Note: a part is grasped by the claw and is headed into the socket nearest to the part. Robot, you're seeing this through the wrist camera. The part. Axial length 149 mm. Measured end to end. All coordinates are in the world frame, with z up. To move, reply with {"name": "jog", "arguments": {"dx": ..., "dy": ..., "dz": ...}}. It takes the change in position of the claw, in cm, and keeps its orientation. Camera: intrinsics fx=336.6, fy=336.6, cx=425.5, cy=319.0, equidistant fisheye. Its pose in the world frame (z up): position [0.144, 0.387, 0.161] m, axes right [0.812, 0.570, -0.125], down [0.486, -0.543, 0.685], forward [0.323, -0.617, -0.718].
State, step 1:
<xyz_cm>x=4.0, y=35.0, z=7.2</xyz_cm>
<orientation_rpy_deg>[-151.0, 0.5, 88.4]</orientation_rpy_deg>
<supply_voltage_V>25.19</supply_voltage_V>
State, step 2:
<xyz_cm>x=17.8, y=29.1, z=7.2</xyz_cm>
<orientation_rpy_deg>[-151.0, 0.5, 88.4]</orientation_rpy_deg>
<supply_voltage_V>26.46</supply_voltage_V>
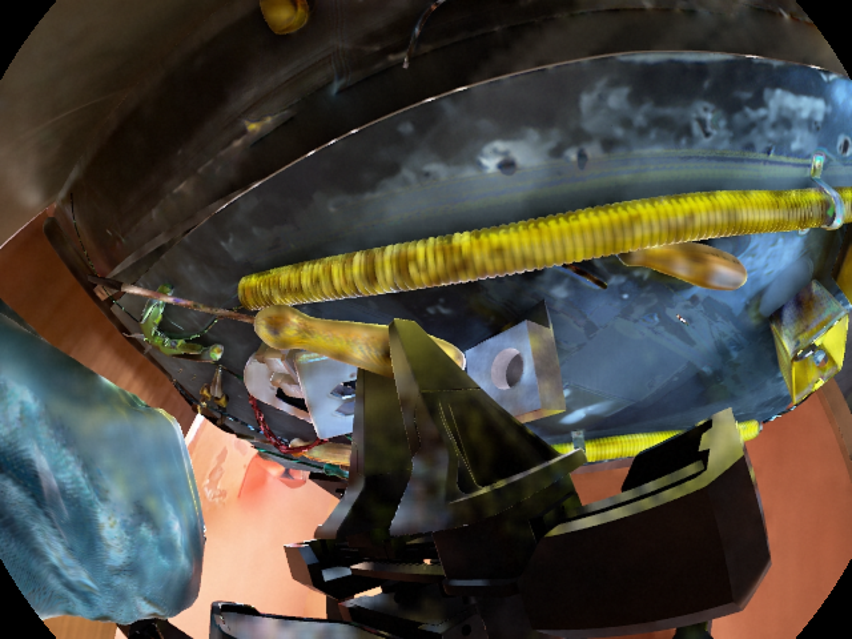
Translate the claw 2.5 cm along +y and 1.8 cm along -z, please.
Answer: {"name": "jog", "arguments": {"dx": 0.0, "dy": 2.5, "dz": -1.8}}
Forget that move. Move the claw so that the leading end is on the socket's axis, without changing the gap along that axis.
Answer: {"name": "jog", "arguments": {"dx": -0.1, "dy": -0.1, "dz": -0.4}}
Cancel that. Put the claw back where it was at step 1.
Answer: {"name": "jog", "arguments": {"dx": -13.8, "dy": 5.9, "dz": 0.0}}
